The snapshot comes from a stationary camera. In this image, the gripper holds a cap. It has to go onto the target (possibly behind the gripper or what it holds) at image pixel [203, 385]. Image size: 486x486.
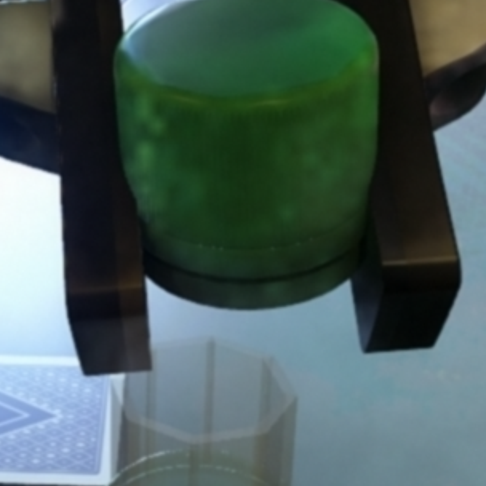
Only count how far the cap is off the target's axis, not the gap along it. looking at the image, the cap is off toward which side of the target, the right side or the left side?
the right side
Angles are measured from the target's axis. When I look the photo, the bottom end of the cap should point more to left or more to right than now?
left
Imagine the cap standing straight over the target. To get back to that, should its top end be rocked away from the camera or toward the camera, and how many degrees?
Away from the camera, 6.5 degrees.
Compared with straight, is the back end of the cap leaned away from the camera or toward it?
Toward the camera
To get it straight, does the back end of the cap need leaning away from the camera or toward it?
Away from the camera
